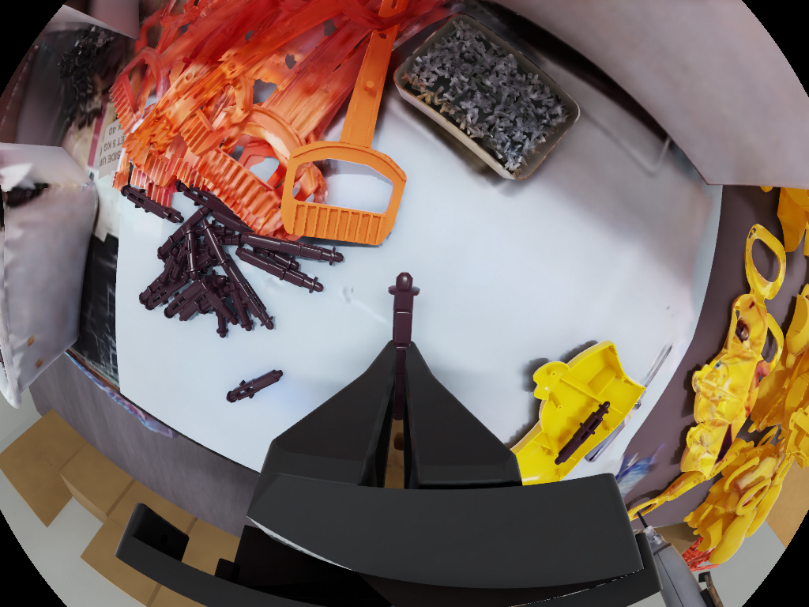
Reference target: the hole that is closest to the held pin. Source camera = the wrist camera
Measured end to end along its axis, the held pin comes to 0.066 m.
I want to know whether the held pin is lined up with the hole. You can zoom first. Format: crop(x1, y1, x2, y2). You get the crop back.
crop(310, 320, 470, 480)
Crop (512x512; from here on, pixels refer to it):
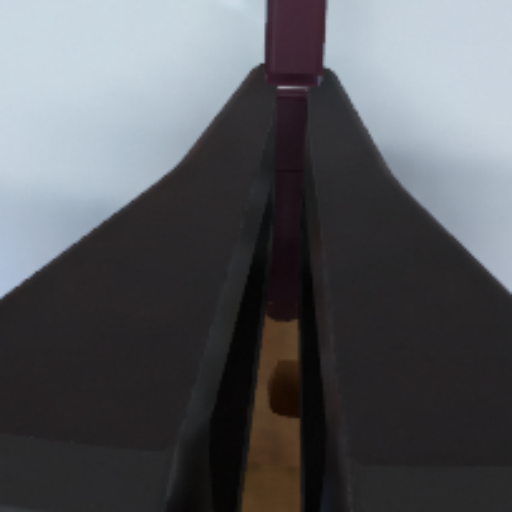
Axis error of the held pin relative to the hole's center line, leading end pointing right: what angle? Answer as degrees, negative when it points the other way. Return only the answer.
6
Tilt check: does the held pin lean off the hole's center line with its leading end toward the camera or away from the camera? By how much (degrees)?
1 deg away
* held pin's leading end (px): [283, 311]
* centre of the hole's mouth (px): [302, 389]
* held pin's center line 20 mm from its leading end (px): [288, 194]
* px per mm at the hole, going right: 6.7
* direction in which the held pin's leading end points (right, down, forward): [-0.04, 0.94, 0.33]
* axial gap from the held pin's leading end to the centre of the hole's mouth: 14.9 mm
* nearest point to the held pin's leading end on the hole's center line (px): [316, 314]
